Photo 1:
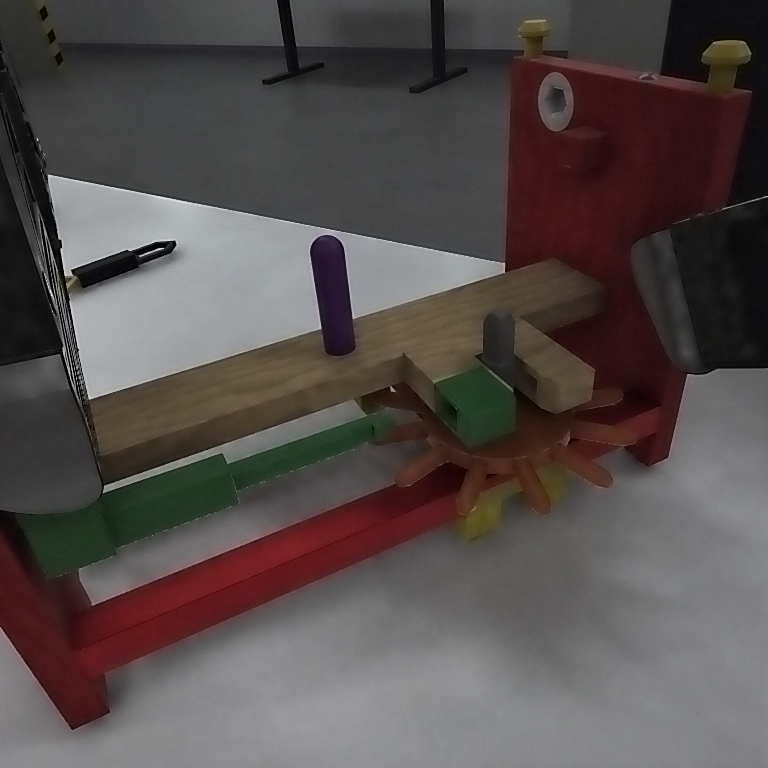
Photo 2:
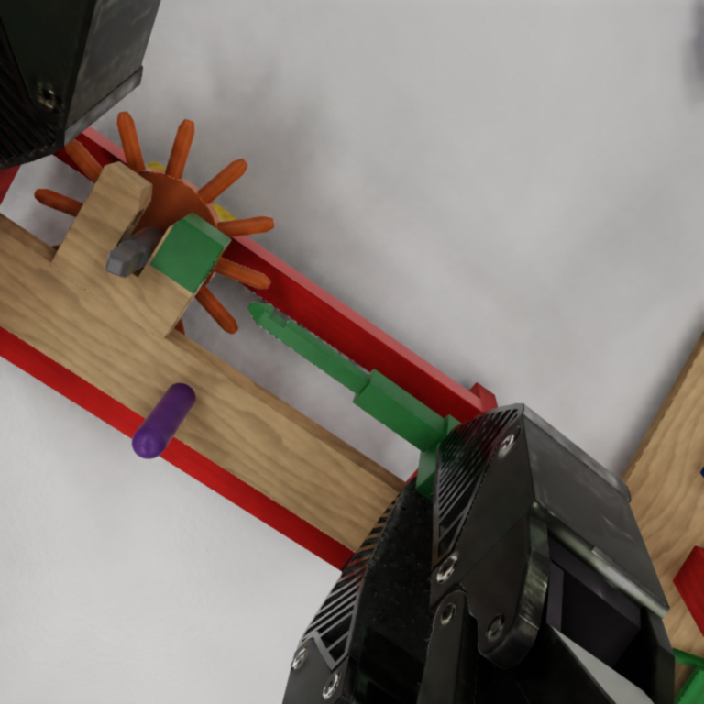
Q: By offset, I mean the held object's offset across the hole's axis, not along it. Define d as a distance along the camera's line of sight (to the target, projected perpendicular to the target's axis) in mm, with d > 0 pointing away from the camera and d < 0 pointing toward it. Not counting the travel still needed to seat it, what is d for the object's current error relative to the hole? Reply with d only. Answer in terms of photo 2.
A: -2.6
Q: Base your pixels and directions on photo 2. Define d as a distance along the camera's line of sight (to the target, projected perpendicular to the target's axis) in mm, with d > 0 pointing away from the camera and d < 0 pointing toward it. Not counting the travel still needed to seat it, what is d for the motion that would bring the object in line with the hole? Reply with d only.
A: 2.6
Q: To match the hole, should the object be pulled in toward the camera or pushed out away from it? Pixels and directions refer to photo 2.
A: Pushed out
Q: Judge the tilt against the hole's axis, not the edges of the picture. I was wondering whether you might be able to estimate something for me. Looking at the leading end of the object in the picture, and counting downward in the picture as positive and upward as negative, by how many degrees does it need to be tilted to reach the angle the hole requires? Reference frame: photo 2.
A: +2°
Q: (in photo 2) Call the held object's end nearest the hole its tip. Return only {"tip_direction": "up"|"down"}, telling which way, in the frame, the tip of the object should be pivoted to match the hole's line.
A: {"tip_direction": "down"}
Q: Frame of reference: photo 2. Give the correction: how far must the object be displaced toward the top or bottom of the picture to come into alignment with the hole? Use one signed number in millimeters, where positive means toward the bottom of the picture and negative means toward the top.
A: -1.8 mm
